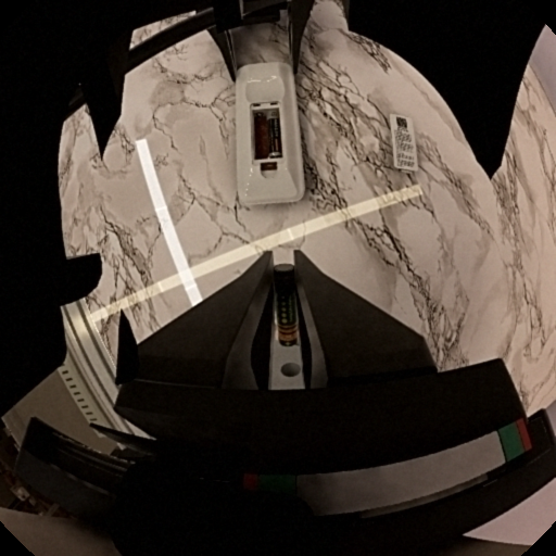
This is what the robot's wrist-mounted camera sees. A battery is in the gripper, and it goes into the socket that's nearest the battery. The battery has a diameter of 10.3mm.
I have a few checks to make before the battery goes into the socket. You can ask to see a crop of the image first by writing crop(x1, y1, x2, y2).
crop(220, 270, 380, 430)
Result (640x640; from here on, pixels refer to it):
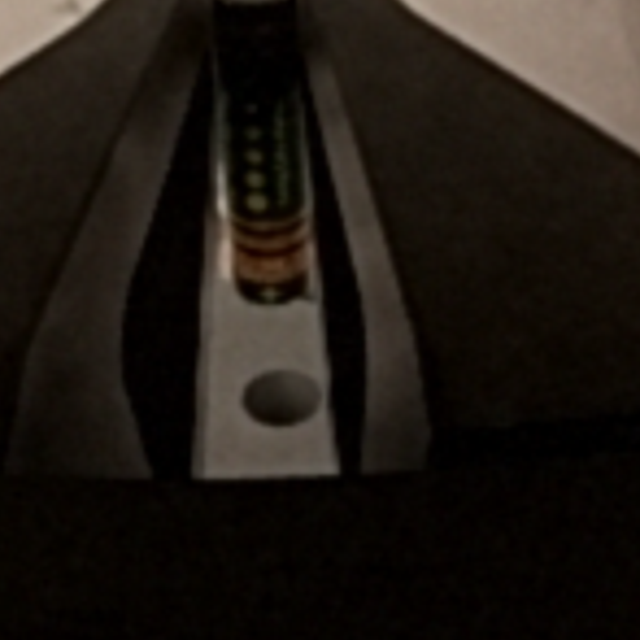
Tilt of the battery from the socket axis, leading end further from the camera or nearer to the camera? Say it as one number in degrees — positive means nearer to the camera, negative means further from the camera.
-2
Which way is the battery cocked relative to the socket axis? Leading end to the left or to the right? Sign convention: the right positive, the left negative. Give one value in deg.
0
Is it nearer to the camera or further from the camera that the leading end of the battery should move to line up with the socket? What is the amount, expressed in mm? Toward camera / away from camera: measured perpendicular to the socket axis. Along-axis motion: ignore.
Further, 4.8 mm
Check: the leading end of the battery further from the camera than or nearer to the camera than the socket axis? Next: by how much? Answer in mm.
Nearer, 4.8 mm
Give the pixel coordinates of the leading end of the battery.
[272, 286]
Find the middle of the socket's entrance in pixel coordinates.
[281, 397]
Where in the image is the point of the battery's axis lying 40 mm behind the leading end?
[256, 8]
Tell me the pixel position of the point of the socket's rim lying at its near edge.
[283, 427]
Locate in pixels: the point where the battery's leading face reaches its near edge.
[273, 313]
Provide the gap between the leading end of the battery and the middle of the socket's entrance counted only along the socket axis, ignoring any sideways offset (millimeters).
26.2 mm
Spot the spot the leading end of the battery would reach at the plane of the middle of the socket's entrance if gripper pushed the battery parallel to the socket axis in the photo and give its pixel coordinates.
[279, 421]
